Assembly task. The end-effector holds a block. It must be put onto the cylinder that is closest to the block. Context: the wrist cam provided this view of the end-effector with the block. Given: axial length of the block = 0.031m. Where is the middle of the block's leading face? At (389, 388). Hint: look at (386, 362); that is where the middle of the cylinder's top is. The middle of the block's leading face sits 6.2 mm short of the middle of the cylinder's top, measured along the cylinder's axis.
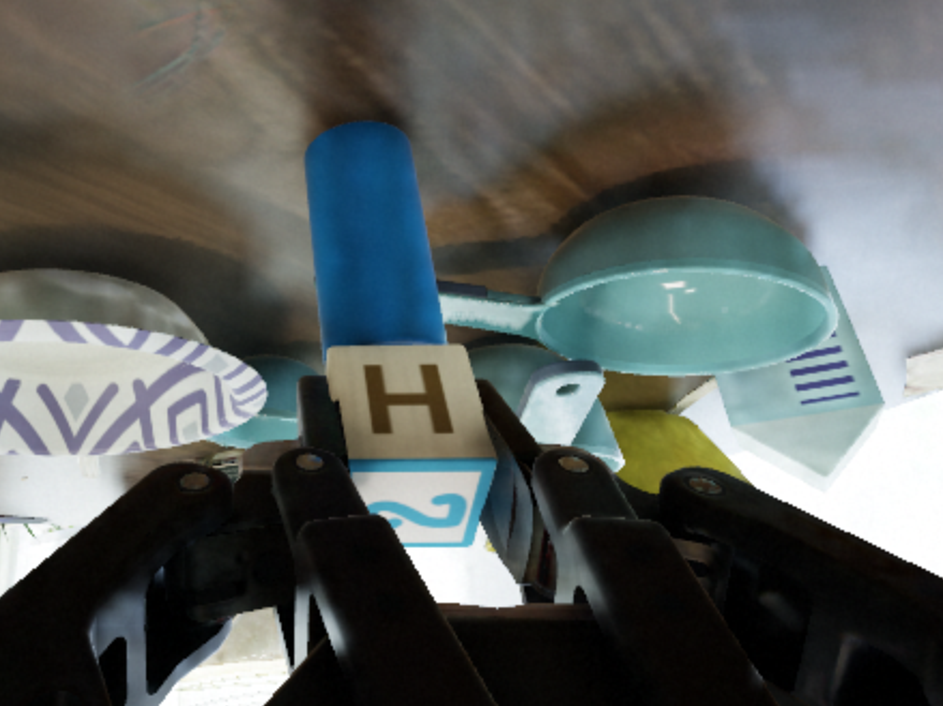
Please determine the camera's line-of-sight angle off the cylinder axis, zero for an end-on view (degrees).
70.7
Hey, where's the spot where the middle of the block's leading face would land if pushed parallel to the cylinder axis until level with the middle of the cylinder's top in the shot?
(385, 362)
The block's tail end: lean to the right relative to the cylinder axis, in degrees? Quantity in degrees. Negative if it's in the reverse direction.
+1.4
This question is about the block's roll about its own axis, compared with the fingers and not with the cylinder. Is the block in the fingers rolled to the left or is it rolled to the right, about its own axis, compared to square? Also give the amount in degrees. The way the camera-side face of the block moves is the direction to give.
2.5° left
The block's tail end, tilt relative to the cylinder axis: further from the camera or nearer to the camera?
nearer
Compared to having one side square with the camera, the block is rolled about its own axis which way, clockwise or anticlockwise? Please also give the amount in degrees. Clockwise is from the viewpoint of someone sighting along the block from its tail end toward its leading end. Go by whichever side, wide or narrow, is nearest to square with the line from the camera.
11.1° clockwise
